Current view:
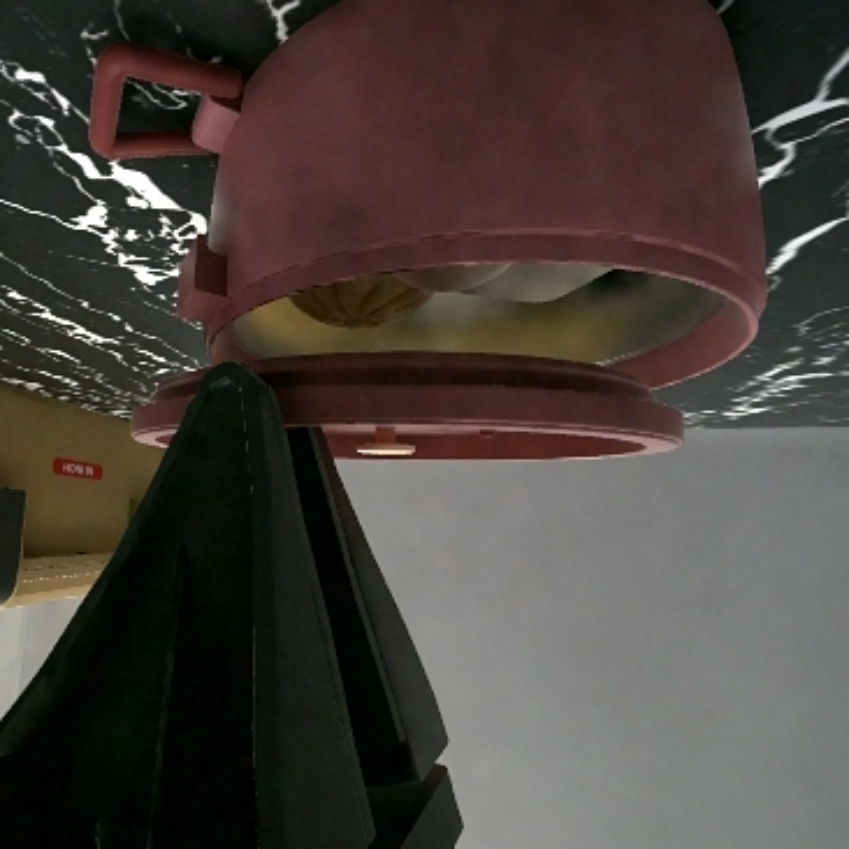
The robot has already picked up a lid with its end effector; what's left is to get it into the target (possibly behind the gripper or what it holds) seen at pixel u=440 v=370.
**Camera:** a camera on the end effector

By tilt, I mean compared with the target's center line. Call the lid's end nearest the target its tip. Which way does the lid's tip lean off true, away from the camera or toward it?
Toward
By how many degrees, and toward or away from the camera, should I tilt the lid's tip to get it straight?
4 degrees, away from the camera.
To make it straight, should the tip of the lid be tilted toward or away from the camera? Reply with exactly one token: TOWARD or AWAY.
AWAY
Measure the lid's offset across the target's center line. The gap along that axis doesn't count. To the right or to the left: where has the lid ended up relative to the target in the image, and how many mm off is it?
To the left, 18 mm
